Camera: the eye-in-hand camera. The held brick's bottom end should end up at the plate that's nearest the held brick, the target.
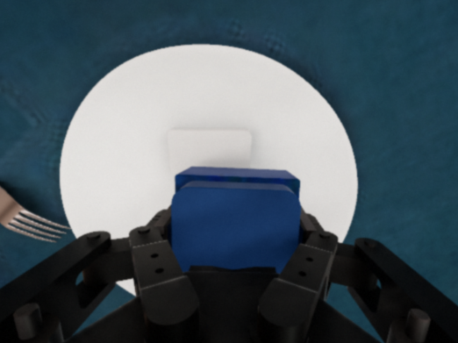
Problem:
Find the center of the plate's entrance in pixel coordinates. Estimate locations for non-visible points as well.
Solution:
[212, 207]

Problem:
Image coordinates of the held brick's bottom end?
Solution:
[237, 214]

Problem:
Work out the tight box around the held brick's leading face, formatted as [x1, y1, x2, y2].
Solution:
[190, 166, 287, 259]

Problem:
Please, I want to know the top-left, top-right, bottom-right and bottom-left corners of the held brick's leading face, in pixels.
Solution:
[190, 166], [287, 170], [281, 259], [190, 257]

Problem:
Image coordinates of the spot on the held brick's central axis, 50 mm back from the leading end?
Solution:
[235, 246]

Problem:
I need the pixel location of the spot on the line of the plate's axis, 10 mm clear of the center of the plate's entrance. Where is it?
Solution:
[210, 214]

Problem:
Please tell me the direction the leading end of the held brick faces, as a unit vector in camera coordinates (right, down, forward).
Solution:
[-0.03, -0.18, 0.98]

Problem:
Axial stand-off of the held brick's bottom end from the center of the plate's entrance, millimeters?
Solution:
6.6 mm

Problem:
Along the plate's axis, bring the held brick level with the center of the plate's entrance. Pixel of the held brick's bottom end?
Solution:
[238, 210]

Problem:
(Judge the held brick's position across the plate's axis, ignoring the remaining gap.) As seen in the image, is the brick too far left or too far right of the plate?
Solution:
Too far right

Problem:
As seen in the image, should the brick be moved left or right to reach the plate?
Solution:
Left

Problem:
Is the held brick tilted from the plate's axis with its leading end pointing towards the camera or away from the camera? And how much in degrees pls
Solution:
away, 10°

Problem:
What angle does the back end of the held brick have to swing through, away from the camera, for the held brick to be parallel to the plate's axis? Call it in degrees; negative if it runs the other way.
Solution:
10

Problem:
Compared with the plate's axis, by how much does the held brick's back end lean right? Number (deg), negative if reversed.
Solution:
-1
